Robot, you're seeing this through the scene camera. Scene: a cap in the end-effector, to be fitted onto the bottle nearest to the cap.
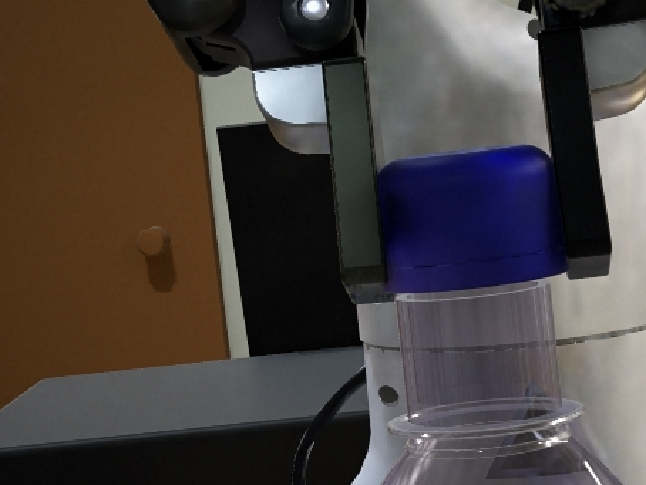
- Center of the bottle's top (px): (472, 290)
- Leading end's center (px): (475, 279)
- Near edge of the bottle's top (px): (472, 297)
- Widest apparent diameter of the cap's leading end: 190 px
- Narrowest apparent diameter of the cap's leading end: 17 px
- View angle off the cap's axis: 85°
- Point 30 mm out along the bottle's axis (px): (452, 105)
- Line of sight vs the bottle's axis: 85°
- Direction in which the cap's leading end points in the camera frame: [0.12, 0.99, 0.07]
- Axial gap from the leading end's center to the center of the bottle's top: 2 mm
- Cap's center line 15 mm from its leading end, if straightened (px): (466, 187)
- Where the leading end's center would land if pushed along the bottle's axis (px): (476, 290)

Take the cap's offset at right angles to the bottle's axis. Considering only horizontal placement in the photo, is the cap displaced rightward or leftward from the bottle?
It's displaced rightward.

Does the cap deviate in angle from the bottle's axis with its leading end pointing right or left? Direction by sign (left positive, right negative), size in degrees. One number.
-1

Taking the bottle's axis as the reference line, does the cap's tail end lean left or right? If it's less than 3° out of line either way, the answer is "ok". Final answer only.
ok

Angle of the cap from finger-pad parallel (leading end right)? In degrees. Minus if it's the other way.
0

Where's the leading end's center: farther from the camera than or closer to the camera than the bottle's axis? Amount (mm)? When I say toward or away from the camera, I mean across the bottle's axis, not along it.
Hard to tell from this view: probably between 9 mm closer and 1 mm farther. A closer look or another angle would help.
